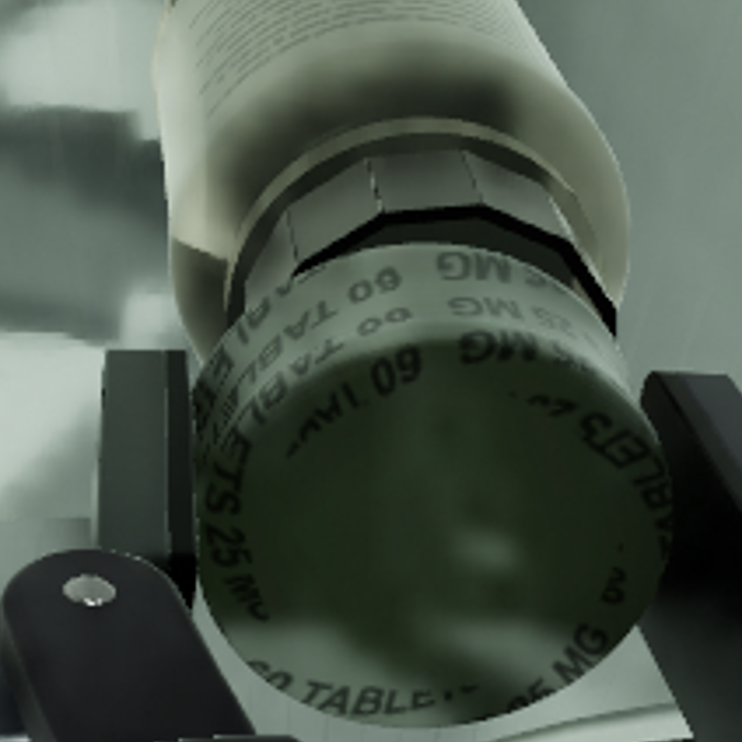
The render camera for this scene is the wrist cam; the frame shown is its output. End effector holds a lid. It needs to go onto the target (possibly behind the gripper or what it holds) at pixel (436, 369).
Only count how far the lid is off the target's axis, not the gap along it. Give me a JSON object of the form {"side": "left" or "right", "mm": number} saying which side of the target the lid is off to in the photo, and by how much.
{"side": "left", "mm": 4.3}

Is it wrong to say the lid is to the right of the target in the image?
Yes
